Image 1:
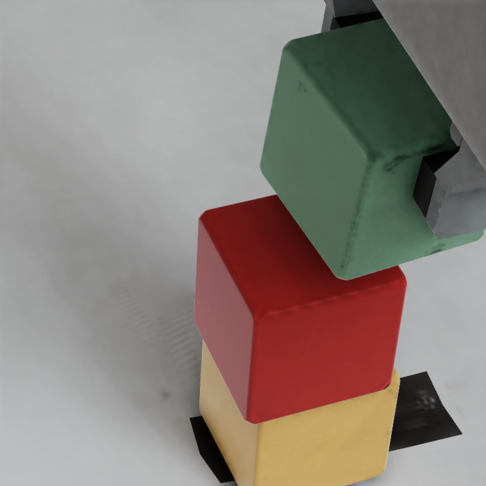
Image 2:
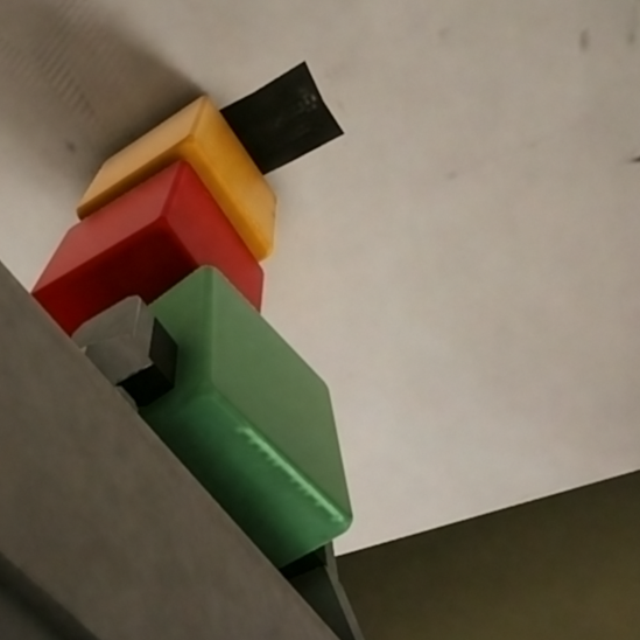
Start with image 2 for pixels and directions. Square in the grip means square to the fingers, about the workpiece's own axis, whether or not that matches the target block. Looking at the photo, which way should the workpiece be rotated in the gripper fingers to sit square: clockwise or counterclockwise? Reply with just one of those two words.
clockwise
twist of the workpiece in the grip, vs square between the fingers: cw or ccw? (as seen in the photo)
ccw
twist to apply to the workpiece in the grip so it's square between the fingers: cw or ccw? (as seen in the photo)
cw
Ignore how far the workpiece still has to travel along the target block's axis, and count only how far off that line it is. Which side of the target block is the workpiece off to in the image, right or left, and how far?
Right, 17.6 mm
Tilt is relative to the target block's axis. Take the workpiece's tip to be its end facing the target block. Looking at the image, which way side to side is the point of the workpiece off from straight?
Left
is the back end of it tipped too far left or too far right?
right
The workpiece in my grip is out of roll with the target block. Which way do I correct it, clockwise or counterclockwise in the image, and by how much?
Clockwise, by 6°.
